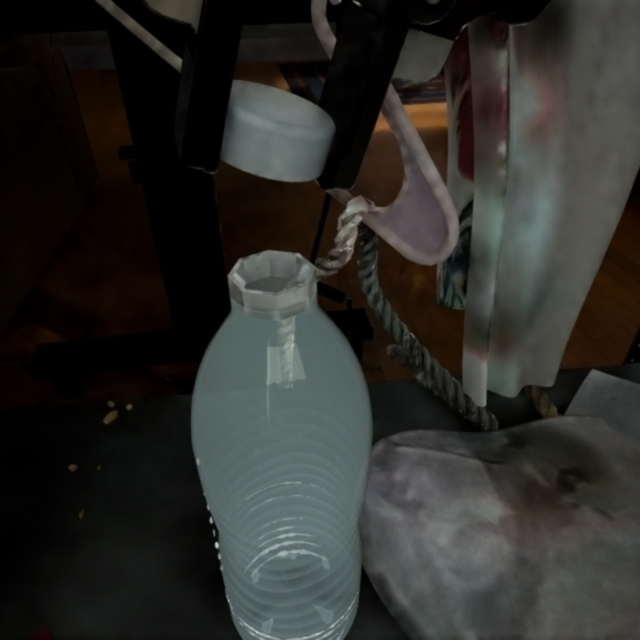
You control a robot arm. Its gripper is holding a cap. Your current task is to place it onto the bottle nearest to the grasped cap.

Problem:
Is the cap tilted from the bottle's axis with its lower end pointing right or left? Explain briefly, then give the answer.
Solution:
Lower end at x=263, y=153
10 mm back along its center line: x=274, y=111
If it were straight, that would be at x=260, y=109
The difference has a component of 13.5 px right
At about 4.38 px/mm, that's 13.5 / 4.38 = 3.1 mm
Its rear end leans asin(3.1 / 10) = 18° that way, so its lower end points left
Answer: Left

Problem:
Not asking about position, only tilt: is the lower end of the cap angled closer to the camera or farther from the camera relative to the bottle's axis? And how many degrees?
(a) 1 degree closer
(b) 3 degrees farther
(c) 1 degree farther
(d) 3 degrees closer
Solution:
b

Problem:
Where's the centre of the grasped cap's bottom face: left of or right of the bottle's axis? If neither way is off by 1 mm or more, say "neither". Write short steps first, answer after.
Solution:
Lower end at x=263, y=153, bottle at x=272, y=271
Gap along the axis ≈ 33.3 mm
Pushed straight on, it lands at x=273, y=271
Its miss has a component of 1.2 px right
Scale that way ≈ 3.59 px/mm
Offset = 1.2 / 3.59 = 0.3 mm
Answer: neither

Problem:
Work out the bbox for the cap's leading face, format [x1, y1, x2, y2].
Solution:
[202, 126, 322, 183]

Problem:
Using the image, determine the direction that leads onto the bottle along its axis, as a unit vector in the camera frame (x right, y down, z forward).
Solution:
[0.01, 0.80, 0.60]

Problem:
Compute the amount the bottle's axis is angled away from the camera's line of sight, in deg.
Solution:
59
